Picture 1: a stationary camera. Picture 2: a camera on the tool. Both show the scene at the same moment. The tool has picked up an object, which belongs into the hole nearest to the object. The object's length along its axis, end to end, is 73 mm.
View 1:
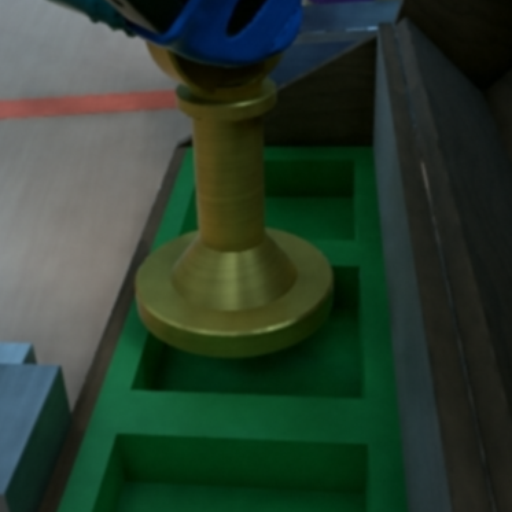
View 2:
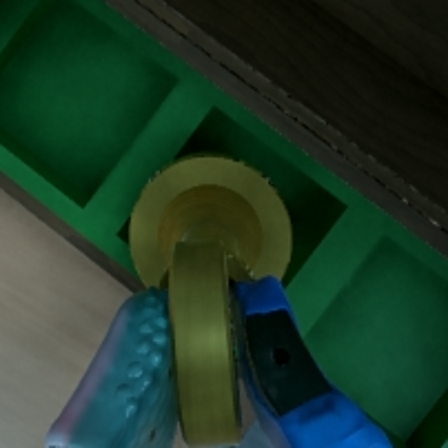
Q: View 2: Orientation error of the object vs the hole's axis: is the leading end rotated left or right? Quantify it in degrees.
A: Right, 0.1 degrees
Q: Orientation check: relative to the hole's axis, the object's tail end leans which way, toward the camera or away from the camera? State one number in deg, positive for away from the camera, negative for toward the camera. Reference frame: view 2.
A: -1.1
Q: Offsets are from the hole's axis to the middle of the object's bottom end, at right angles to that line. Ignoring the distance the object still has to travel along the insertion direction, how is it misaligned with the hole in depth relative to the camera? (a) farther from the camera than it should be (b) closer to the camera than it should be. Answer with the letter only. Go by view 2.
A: a
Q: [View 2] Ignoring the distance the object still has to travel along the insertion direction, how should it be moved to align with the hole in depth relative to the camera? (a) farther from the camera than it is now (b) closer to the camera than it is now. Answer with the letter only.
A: b
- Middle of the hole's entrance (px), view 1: (255, 322)
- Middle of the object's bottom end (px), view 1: (234, 297)
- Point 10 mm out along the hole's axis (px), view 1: (253, 281)
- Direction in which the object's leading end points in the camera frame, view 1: [0.04, 0.87, 0.50]
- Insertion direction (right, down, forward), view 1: [0.06, 0.86, 0.51]
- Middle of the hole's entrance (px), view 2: (230, 220)
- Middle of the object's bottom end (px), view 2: (210, 230)
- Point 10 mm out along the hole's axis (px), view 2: (231, 232)
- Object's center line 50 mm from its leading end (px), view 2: (207, 311)
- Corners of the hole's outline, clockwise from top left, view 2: (213, 103), (349, 206), (247, 339), (114, 235)
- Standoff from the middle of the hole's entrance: 0.37 cm
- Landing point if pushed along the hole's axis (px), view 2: (210, 226)
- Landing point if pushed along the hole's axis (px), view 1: (235, 312)
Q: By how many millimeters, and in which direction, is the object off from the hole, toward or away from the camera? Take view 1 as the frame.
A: 3.8 mm away from the camera
